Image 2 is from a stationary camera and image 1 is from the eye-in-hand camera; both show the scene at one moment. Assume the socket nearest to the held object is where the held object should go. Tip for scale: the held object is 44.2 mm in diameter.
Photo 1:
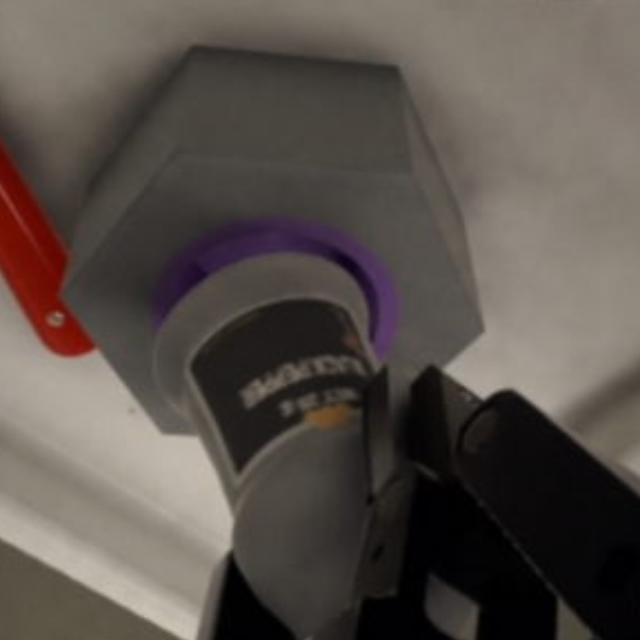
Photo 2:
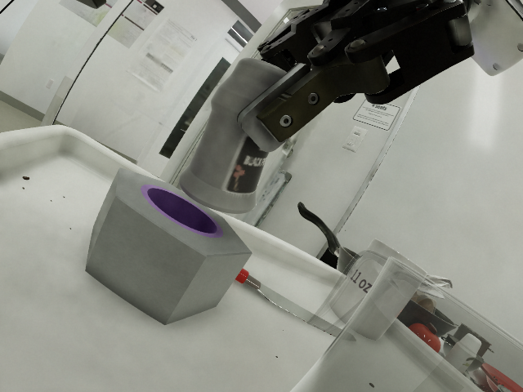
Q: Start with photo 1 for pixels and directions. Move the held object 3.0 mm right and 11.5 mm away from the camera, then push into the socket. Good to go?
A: Not yet. Tilt the held object's tail end 19° left, pivoting on its leading end. Then make that move, and slide it straight in.
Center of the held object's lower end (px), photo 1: (261, 338)
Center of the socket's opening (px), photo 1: (275, 316)
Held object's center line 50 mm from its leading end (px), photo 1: (351, 535)
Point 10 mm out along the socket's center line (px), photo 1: (275, 347)
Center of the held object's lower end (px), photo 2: (217, 191)
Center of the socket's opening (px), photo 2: (182, 209)
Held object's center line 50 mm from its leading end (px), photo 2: (251, 104)
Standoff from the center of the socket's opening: 19.8 mm
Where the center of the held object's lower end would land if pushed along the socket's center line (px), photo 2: (199, 221)
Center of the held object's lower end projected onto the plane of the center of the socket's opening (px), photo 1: (263, 275)
